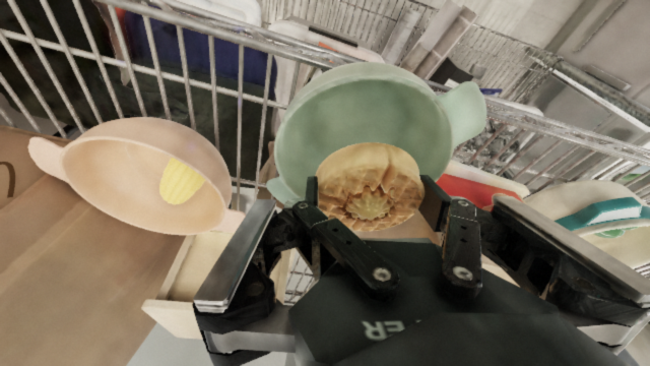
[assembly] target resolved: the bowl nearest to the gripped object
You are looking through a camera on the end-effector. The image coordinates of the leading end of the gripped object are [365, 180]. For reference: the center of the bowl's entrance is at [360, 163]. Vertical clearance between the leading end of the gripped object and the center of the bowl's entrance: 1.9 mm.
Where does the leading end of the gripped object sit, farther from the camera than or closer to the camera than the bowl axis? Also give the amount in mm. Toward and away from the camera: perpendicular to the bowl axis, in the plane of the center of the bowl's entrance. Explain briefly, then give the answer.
Leading end at [365, 180], bowl at [360, 163]
Gap along the axis ≈ 1.9 mm
Pushed straight in, it lands at [365, 178]
Its miss has a component of 15.9 px farther from the camera
Scale that way ≈ 1.01 px/mm
Offset = 15.9 / 1.01 = 15.7 mm
=> farther, 15.7 mm
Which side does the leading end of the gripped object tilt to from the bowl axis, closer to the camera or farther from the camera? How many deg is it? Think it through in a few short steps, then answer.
Leading end at [365, 180]
30 mm back along its center line: [369, 214]
If it were straight, that would be at [369, 214]
The difference has a component of 0.4 px farther from the camera
At about 0.91 px/mm, that's 0.4 / 0.91 = 0.4 mm
Its rear end leans asin(0.4 / 30) = 1° that way, so its leading end points closer to the camera
=> closer, 1 degree
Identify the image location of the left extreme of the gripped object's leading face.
[316, 186]
